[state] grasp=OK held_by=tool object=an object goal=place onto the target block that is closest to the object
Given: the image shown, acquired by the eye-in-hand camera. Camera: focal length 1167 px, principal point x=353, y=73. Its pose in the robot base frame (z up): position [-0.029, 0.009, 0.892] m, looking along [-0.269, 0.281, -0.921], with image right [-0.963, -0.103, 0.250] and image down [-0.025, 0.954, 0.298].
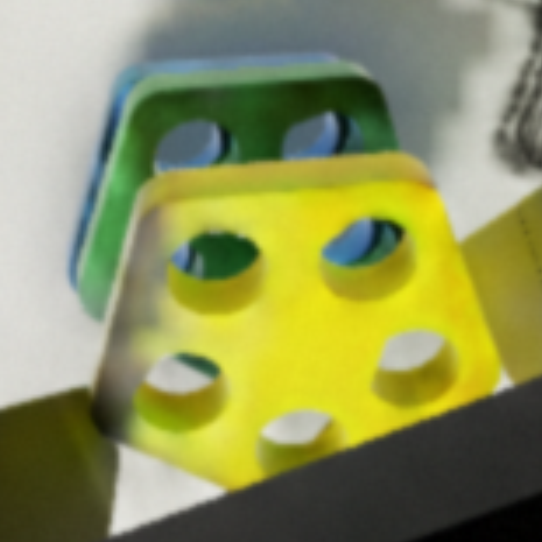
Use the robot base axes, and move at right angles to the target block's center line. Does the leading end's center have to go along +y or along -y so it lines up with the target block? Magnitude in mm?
3 mm -y
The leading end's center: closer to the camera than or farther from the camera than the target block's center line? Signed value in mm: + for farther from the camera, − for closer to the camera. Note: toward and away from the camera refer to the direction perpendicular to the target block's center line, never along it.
3
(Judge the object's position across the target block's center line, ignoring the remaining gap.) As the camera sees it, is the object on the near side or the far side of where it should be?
the far side
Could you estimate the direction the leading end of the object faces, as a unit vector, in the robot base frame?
[-0.09, -0.11, -0.99]
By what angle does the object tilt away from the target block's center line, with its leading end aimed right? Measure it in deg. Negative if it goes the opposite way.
7
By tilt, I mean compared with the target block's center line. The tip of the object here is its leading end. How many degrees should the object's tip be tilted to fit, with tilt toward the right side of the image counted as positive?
-7°
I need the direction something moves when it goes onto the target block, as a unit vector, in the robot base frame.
[0.00, 0.00, -1.00]
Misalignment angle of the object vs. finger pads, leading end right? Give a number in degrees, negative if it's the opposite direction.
0
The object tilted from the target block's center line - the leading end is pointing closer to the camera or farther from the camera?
Closer
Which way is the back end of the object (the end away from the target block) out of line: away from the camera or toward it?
Away from the camera
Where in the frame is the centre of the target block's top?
x=261, y=234
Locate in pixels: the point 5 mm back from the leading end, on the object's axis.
x=296, y=336
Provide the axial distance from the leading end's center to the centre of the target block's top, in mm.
18
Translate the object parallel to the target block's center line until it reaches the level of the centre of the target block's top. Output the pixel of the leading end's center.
x=267, y=253
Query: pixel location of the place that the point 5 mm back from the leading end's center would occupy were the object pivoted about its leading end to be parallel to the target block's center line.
x=300, y=332
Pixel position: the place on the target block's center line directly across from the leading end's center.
x=286, y=293
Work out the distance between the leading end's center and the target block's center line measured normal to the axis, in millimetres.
3
